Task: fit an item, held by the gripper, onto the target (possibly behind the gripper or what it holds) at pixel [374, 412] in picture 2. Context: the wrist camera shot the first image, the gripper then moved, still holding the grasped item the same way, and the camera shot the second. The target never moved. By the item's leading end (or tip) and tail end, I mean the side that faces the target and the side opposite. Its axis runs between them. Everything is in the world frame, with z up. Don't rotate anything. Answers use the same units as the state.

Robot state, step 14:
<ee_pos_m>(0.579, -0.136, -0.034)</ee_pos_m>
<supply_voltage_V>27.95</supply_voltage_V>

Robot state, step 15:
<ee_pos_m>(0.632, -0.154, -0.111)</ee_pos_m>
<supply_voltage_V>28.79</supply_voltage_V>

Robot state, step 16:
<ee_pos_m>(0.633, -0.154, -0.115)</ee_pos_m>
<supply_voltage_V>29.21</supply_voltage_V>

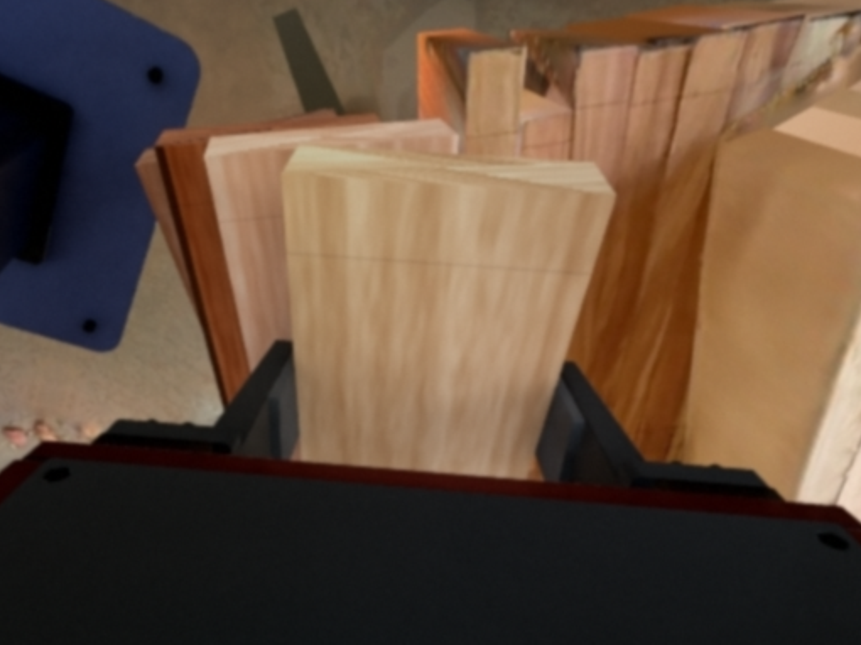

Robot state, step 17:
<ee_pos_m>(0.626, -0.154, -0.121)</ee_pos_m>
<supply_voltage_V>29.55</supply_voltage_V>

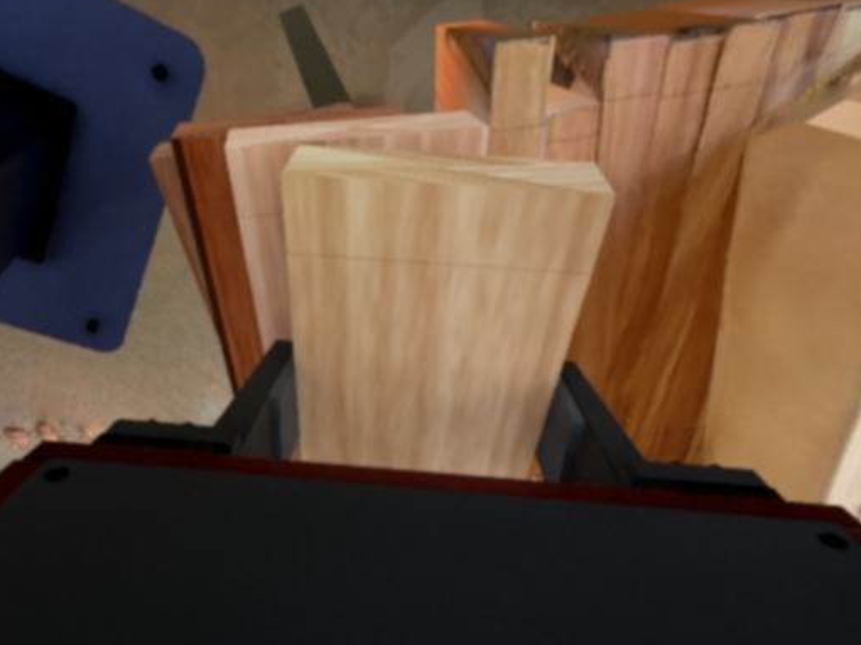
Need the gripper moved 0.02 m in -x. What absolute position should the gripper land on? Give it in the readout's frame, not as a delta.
(0.606, -0.154, -0.121)
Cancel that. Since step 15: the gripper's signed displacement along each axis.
(-0.006, 0.000, -0.010)
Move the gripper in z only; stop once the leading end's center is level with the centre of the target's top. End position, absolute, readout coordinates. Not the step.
(0.626, -0.154, -0.136)
